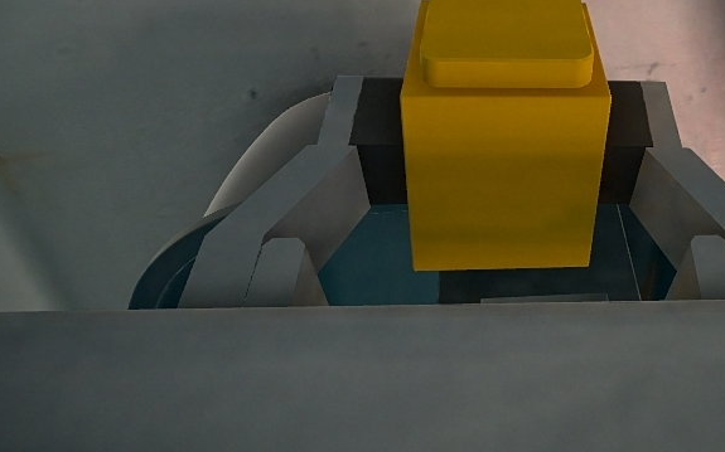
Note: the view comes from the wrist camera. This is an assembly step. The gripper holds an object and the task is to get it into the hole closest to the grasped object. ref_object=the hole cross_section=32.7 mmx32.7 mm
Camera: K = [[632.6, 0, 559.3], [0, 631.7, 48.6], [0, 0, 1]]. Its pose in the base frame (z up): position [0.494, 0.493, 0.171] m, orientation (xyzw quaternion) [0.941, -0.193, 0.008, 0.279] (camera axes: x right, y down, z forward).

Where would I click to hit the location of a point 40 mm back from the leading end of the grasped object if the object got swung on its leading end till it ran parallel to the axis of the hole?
(503, 33)
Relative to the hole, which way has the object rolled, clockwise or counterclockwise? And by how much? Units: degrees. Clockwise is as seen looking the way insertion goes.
Clockwise, 1 deg
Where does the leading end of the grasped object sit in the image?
(501, 205)
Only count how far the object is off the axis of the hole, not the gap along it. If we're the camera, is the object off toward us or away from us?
away from us
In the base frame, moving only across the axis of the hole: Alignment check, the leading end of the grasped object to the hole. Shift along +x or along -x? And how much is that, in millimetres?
+x, 10.7 mm
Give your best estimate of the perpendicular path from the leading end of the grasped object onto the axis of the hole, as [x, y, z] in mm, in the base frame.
[10.7, -4.9, 3.9]
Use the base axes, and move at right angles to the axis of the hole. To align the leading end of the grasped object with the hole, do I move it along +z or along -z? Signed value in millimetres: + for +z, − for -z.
3.9
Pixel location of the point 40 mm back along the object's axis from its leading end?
(506, 33)
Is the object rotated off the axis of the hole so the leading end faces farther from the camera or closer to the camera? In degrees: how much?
0 deg
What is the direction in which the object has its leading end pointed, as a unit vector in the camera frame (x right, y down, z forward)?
[-0.07, 0.85, 0.52]
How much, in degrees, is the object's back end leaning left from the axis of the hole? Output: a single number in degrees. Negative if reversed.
-1
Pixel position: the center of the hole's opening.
(550, 354)
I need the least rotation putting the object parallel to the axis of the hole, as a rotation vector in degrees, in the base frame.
[0, 0, 1]
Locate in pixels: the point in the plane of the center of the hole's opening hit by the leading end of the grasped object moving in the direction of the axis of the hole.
(499, 343)
